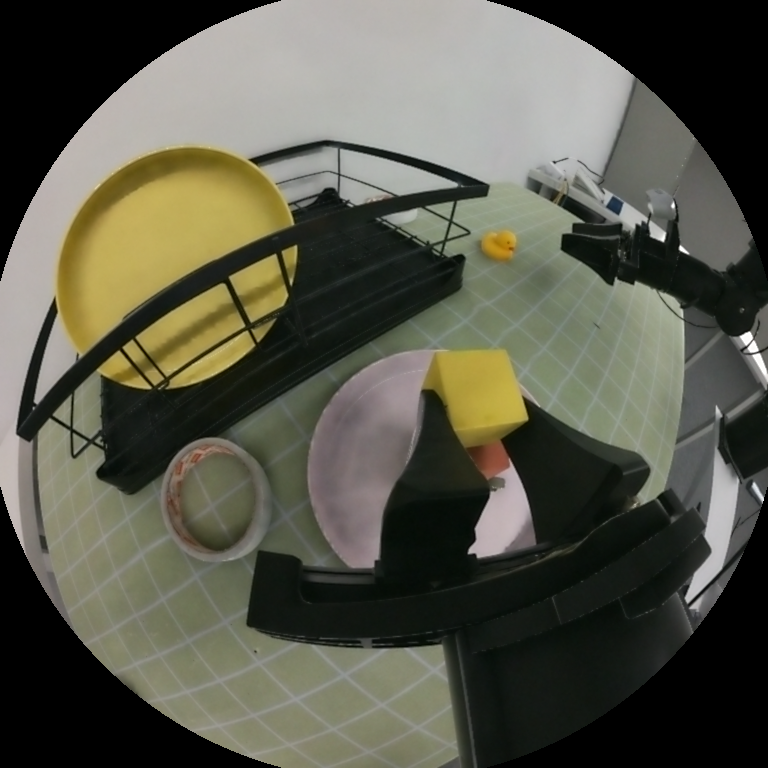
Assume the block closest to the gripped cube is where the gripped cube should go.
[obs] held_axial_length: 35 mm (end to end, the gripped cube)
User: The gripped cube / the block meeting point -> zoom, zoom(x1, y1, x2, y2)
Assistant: zoom(350, 320, 570, 540)
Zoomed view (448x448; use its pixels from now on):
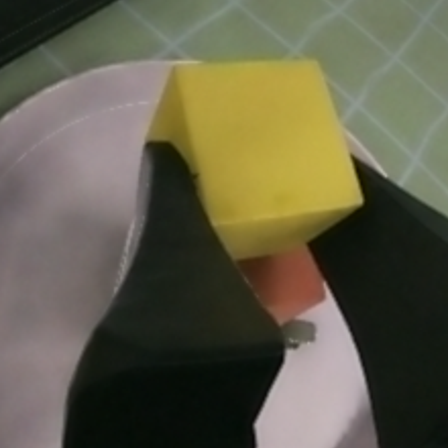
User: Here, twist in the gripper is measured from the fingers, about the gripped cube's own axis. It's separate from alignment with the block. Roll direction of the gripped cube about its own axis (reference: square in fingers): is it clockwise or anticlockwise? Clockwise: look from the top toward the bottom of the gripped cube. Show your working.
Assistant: Across its bottom, its midline runs from [206, 133] to [234, 260]
Square in the fingers, that would run from [212, 133] to [227, 261]
So it's rolled about 6° anticlockwise
Answer: Anticlockwise
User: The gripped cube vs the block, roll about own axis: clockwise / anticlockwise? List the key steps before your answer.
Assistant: Across its bottom, its midline runs from [206, 133] to [234, 260]
Matched to the block, that would run from [212, 133] to [228, 261]
So it's rolled about 5° anticlockwise
Answer: Anticlockwise
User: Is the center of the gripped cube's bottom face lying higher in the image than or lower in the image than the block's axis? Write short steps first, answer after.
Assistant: Bottom at [220, 194], block at [256, 239]
Gap along the axis ≈ 4.6 mm
Pushed straight on, it lands at [215, 201]
Its miss has a component of 38.4 px toward the top of the picture
Scale that way ≈ 3.69 px/mm
Offset = 38.4 / 3.69 = 10.4 mm
Answer: Higher
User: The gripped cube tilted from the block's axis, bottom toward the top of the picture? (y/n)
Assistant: Yes
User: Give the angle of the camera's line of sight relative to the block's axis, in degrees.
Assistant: 28
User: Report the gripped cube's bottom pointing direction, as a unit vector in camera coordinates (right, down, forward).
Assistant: [-0.05, 0.45, 0.89]
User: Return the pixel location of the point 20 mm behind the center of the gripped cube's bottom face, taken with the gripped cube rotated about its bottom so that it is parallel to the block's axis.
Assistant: [245, 157]
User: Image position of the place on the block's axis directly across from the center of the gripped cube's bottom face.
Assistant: [262, 233]
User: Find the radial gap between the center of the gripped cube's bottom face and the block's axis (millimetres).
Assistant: 14.3
